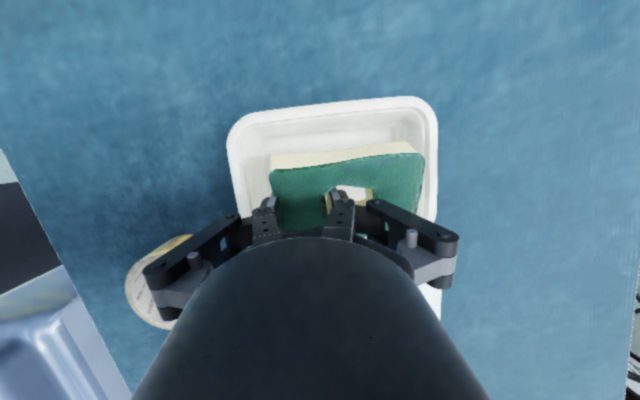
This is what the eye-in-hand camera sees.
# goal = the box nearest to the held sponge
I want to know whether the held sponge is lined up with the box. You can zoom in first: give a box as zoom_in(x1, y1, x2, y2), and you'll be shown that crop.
zoom_in(160, 0, 520, 360)
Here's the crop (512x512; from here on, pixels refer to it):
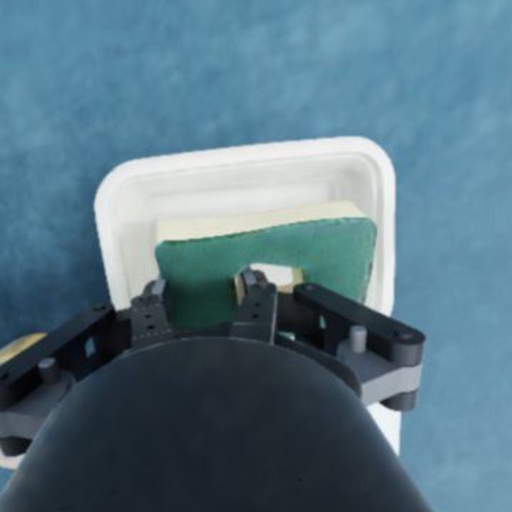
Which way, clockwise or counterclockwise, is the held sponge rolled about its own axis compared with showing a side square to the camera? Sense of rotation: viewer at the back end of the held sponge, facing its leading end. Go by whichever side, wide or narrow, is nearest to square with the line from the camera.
Clockwise
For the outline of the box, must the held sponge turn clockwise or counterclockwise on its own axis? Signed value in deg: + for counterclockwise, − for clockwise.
0.0
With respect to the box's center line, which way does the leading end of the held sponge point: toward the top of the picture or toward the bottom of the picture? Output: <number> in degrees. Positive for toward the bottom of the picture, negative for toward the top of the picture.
-19.2
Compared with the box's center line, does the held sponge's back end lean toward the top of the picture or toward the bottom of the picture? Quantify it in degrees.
19.2° down
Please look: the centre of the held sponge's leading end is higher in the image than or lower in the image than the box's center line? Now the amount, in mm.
6 mm lower
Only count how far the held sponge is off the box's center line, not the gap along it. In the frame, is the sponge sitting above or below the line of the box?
Below
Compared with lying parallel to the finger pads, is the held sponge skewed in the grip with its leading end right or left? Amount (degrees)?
Hard to tell from this view: somewhere between 42.0° left and 33.0° right. I'd look again from closer, or from another side.
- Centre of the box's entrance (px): (250, 254)
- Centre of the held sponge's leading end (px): (255, 267)
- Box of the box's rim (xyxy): [102, 148, 384, 348]
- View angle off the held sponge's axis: 31.5°
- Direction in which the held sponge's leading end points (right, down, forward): [-0.08, -0.54, 0.84]
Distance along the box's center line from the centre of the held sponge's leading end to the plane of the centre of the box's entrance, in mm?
Unclear when looking along the axis: about 7 to 29 mm. A look from the side would help.
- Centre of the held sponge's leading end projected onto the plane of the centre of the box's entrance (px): (253, 263)
